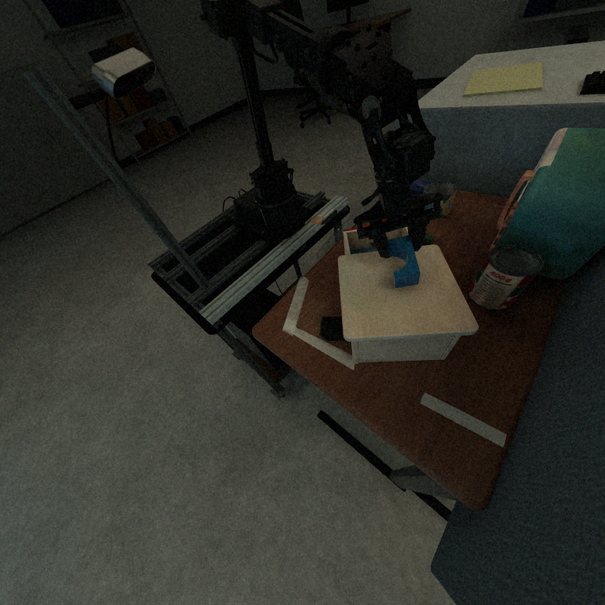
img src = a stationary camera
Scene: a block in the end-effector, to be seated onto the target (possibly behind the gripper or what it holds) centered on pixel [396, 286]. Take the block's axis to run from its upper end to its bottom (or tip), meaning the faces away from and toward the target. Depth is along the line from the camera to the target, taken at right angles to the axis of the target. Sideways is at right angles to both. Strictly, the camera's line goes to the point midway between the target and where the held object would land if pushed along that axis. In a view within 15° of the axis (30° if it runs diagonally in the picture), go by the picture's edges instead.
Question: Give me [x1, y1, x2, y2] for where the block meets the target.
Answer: [320, 180, 550, 410]
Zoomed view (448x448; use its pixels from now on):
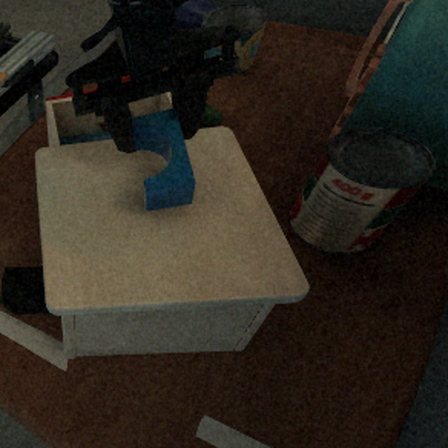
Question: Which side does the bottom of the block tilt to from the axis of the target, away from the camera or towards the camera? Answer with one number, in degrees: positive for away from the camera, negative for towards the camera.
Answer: 15
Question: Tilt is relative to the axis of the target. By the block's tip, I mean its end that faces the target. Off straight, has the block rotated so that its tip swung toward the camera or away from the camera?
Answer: Away from the camera
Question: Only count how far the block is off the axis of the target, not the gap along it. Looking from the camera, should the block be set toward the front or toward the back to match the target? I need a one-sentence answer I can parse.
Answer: It should be set toward the front.
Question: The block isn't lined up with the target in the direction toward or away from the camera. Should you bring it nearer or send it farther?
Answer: Nearer
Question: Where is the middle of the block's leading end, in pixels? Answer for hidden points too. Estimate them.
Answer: (160, 171)
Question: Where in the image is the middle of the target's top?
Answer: (148, 207)
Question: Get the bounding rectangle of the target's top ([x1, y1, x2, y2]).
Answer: [34, 123, 314, 309]
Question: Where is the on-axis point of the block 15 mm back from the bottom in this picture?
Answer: (160, 159)
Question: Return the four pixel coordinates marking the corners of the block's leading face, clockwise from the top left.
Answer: (131, 141), (173, 132), (192, 204), (146, 211)
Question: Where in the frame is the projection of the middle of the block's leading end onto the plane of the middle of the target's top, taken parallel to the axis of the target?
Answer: (158, 182)
